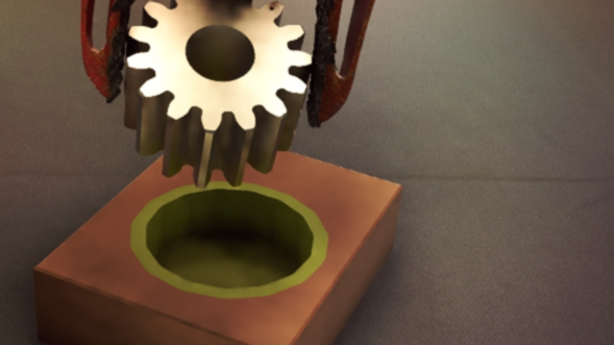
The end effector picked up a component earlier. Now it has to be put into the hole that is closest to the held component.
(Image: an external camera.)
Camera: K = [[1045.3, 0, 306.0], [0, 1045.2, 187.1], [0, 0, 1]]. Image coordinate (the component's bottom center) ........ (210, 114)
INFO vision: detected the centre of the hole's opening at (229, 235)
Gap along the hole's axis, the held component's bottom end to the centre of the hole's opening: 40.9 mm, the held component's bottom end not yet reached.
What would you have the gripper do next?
Tilt the component's upper end 4° left and 27° away from the camera, pivoting on its bottom. Move the component 7 mm right and 6 mm away from the camera. Then slide it straight in.
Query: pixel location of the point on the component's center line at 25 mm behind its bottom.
(220, 53)
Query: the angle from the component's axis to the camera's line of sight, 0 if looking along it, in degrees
33°
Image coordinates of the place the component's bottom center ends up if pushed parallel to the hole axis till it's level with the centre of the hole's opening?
(204, 248)
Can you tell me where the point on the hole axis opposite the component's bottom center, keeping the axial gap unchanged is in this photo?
(237, 102)
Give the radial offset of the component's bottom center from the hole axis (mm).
9 mm
